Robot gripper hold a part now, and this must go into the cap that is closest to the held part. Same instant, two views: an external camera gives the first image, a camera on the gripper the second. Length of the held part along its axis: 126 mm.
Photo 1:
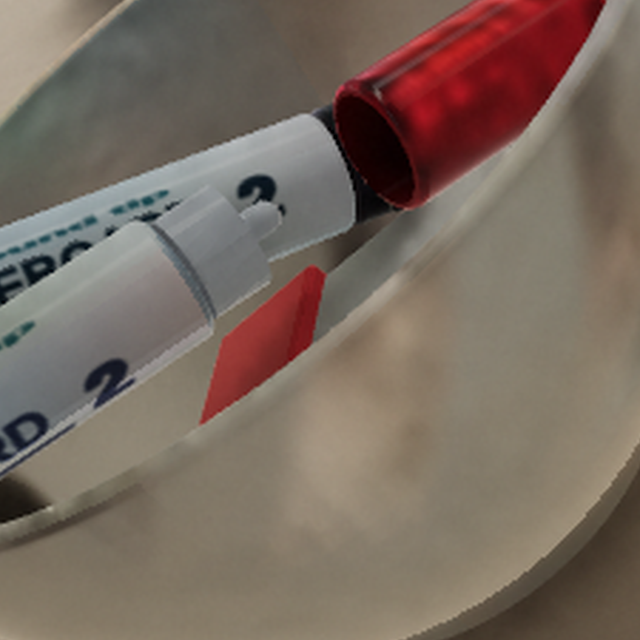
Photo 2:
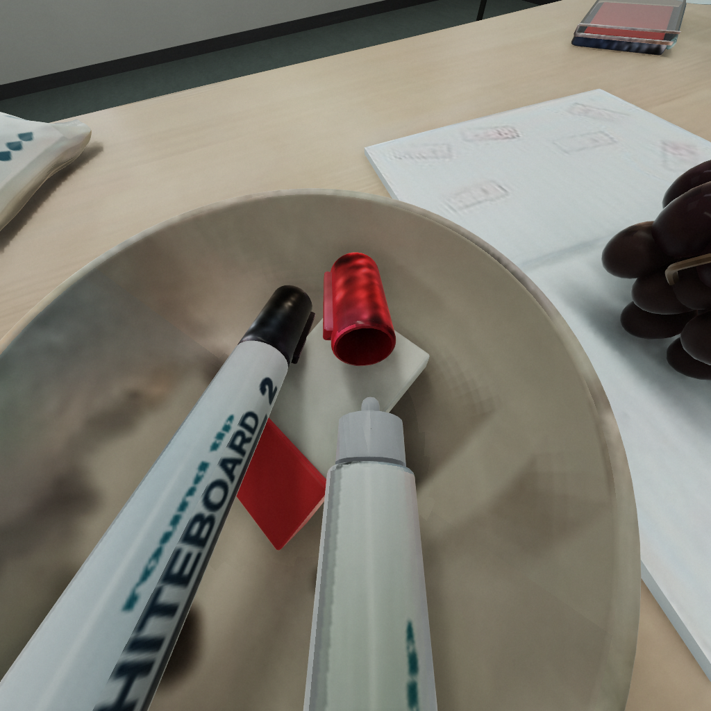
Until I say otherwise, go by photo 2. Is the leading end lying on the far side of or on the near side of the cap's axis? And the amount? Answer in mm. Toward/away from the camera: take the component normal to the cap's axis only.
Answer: 0.6 mm to the near side
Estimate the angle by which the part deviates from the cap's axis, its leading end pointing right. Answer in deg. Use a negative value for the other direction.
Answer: 7
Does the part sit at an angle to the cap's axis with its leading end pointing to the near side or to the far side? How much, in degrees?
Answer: 2° to the near side
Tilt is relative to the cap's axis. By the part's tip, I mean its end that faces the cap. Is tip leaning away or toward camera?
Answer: toward
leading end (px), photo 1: (277, 208)
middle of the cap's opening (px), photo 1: (375, 150)
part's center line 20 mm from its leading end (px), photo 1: (118, 314)
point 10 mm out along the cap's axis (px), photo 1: (303, 198)
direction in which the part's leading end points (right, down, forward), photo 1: [0.78, -0.59, 0.21]
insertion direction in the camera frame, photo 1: [0.73, -0.60, 0.33]
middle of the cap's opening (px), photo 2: (364, 348)
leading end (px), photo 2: (370, 397)
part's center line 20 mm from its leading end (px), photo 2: (370, 526)
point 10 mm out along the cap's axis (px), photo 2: (369, 385)
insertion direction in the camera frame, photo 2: [-0.08, -0.77, 0.63]
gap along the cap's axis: 13.1 mm
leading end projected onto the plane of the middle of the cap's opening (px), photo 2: (363, 346)
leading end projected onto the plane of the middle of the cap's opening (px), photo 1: (372, 145)
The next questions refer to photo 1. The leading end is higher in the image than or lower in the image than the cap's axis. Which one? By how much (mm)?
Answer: 0.6 mm higher
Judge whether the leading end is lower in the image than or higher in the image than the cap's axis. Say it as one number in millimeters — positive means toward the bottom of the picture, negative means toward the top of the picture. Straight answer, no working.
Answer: -0.6
